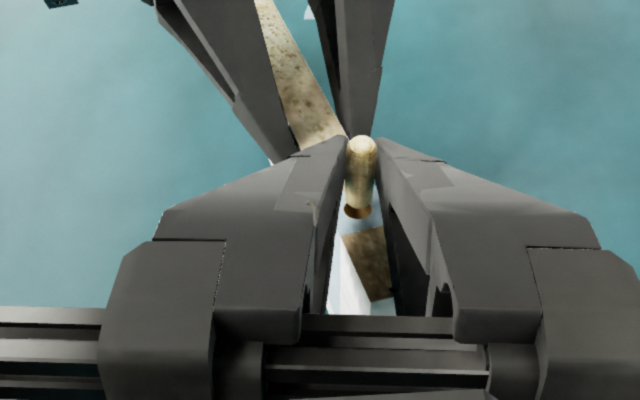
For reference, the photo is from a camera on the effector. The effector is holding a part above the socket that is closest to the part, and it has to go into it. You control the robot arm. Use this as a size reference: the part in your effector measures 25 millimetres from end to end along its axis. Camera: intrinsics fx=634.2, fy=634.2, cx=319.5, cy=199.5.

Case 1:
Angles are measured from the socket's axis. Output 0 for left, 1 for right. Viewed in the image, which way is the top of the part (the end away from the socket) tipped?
1

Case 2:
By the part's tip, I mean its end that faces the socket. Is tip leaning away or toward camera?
away

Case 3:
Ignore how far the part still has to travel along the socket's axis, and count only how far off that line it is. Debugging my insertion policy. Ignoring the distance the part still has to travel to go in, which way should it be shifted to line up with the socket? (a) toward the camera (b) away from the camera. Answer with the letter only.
a
